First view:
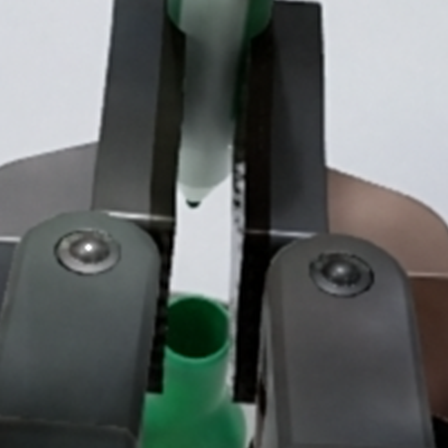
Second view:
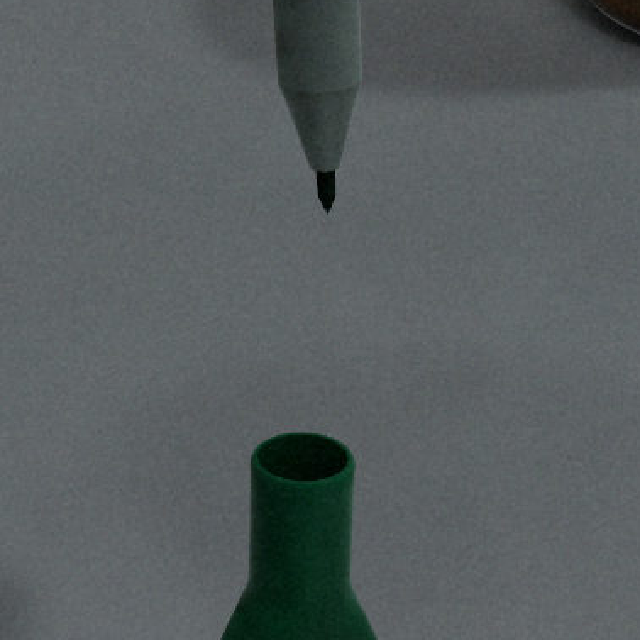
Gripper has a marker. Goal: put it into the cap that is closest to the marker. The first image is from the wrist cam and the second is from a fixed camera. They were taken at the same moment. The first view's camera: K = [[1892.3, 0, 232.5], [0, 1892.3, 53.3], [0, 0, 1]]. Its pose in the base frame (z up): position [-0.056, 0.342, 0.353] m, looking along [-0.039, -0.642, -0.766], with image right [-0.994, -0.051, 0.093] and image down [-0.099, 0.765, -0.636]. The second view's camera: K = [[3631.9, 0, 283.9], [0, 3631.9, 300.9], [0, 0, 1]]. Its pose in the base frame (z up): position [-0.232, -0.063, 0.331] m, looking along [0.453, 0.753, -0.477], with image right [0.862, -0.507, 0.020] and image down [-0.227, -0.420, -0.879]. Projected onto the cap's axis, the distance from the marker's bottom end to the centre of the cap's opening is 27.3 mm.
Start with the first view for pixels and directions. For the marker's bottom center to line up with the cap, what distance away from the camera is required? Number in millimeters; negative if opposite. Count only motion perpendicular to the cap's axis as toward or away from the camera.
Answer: +0.4
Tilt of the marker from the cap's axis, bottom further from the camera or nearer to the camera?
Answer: further
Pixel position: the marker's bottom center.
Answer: (192, 209)
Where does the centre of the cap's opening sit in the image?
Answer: (194, 328)
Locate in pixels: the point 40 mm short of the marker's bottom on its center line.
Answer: (214, 40)
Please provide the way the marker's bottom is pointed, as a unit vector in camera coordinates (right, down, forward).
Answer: [-0.08, 0.50, 0.86]
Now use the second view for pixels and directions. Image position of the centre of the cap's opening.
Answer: (302, 457)
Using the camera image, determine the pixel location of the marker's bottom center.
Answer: (327, 215)
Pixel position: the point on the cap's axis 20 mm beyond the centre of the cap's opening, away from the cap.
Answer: (307, 286)
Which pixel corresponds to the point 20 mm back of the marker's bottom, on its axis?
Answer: (317, 21)
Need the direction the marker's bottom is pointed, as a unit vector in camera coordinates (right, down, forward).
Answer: [0.06, 0.94, 0.34]
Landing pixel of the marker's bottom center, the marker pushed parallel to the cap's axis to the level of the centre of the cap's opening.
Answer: (321, 451)
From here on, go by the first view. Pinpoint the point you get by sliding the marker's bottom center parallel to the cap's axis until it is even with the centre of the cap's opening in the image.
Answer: (176, 328)
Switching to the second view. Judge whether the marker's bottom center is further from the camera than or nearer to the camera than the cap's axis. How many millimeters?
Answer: further, 1.4 mm
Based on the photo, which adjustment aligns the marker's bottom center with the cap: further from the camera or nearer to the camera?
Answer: nearer
